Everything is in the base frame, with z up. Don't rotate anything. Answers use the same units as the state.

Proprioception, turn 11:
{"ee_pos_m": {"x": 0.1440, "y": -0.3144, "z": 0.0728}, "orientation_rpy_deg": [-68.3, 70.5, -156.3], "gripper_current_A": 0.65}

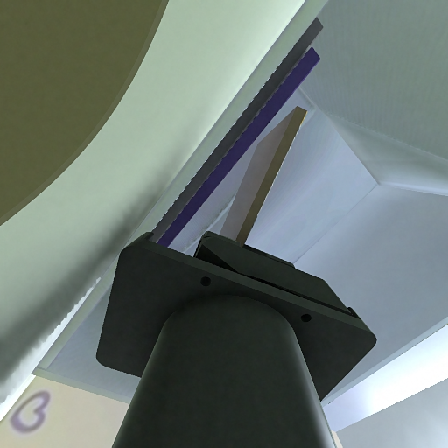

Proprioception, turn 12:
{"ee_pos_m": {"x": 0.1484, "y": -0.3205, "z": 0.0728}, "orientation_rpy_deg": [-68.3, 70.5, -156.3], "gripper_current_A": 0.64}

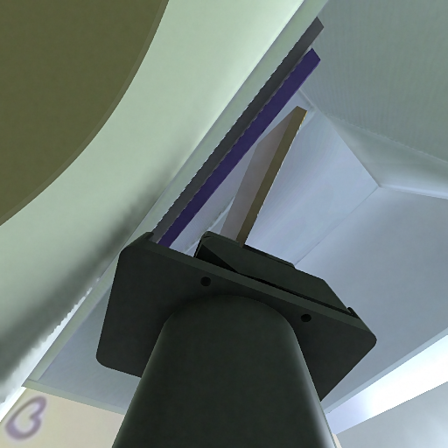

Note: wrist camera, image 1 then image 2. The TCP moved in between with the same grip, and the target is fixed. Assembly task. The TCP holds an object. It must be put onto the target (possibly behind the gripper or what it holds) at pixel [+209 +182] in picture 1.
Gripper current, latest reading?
0.64 A
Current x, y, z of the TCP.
{"x": 0.1484, "y": -0.3205, "z": 0.0728}
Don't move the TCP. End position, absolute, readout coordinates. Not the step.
{"x": 0.1484, "y": -0.3205, "z": 0.0728}
